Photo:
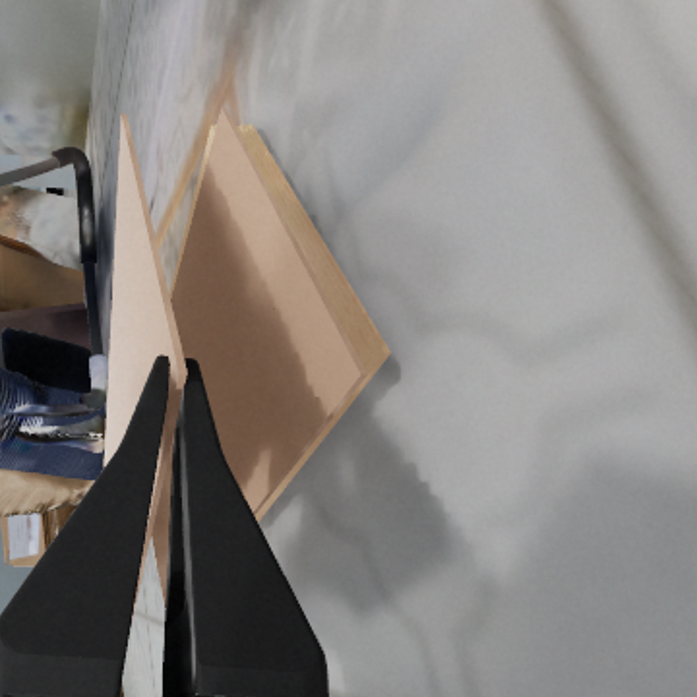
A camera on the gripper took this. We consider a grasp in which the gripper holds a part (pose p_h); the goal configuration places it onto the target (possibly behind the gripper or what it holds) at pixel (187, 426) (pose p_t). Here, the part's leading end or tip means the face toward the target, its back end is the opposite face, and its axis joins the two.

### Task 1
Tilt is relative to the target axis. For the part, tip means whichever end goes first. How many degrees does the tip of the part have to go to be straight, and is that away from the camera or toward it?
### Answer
4°, away from the camera
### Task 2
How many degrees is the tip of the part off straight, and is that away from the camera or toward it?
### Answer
4°, toward the camera
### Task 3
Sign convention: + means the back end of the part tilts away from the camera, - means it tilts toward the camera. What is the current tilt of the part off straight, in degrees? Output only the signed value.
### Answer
+4
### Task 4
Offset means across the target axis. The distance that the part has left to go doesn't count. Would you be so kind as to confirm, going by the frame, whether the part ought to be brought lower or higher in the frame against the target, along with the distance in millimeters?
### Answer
Higher, 7 mm
